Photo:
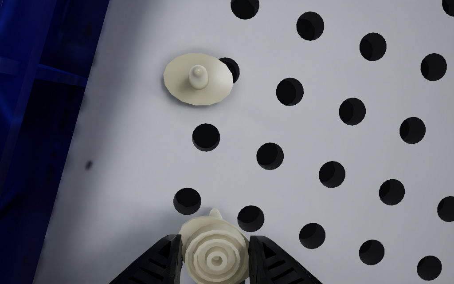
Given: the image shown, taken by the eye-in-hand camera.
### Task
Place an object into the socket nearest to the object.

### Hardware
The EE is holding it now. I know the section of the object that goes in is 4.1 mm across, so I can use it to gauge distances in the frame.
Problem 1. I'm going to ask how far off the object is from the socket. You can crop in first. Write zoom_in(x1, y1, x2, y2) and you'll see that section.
zoom_in(150, 150, 280, 280)
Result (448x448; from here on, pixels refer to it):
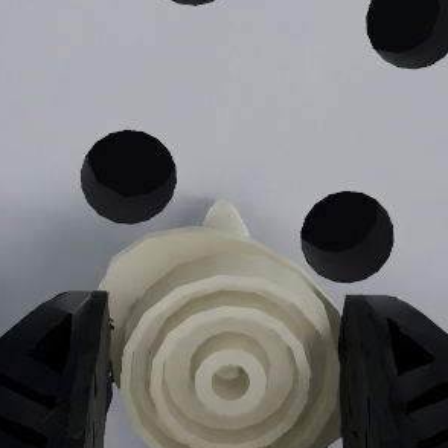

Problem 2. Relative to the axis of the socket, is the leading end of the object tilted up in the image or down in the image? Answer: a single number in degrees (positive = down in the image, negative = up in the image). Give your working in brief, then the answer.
Leading end at (221, 199)
30 mm back along its center line: (227, 330)
If it were straight, that would be at (234, 297)
The difference has a component of 32.8 px down in the image
At about 11.83 px/mm, that's 32.8 / 11.83 = 2.8 mm
Its rear end leans asin(2.8 / 30) = 5° that way, so its leading end points up in the image
Answer: -5

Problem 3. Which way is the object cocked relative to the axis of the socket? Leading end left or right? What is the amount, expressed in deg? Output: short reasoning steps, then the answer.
Leading end at (221, 199)
30 mm back along its center line: (227, 330)
If it were straight, that would be at (234, 297)
The difference has a component of 6.7 px left
At about 12.14 px/mm, that's 6.7 / 12.14 = 0.6 mm
Its rear end leans asin(0.6 / 30) = 1° that way, so its leading end points right
Answer: 1 degree right

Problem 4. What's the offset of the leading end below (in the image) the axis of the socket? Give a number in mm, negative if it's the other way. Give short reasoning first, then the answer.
Leading end at (221, 199), socket at (128, 177)
Gap along the axis ≈ 2.4 mm
Pushed straight in, it lands at (220, 193)
Its miss has a component of 17.9 px down in the image
Scale that way ≈ 9.2 px/mm
Offset = 17.9 / 9.2 = 1.9 mm
Answer: 1.9
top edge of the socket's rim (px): (128, 129)
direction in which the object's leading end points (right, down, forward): [-0.05, -0.19, 0.98]
